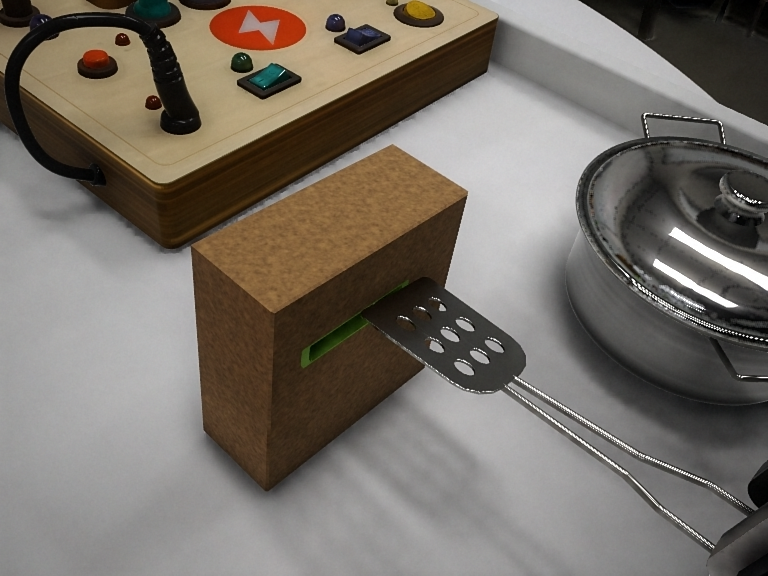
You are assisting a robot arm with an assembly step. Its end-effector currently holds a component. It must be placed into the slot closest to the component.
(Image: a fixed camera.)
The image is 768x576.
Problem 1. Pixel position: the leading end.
(392, 293)
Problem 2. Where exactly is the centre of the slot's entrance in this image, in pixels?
(357, 322)
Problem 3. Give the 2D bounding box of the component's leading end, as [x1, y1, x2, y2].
[357, 274, 425, 314]
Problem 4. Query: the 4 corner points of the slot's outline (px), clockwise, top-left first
(309, 346), (402, 284), (399, 301), (308, 363)
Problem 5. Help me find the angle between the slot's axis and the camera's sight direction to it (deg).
65
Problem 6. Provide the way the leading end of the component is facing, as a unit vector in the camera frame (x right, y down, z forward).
[-0.73, -0.53, 0.43]
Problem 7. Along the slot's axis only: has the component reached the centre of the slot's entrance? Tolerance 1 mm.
Yes
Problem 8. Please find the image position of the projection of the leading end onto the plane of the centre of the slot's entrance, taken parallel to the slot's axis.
(391, 292)
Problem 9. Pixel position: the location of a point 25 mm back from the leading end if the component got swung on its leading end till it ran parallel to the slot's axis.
(470, 351)
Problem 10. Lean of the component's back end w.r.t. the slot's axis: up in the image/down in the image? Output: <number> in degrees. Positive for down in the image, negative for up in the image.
-1
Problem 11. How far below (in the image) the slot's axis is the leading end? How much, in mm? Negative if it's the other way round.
-10.9
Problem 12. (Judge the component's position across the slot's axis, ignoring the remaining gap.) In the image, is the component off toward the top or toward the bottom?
Top
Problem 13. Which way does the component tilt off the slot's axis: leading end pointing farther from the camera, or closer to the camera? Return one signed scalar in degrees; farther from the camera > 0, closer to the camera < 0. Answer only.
0
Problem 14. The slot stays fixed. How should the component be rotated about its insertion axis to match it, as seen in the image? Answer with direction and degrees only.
counterclockwise 8 degrees
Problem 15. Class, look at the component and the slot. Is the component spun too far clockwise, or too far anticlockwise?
clockwise
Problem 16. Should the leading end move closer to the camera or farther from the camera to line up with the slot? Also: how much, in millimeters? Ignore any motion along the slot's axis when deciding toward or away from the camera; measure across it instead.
5.3 mm closer
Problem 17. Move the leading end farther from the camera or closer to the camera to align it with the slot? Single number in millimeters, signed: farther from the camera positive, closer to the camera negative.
-5.3
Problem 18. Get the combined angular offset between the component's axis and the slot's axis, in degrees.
1
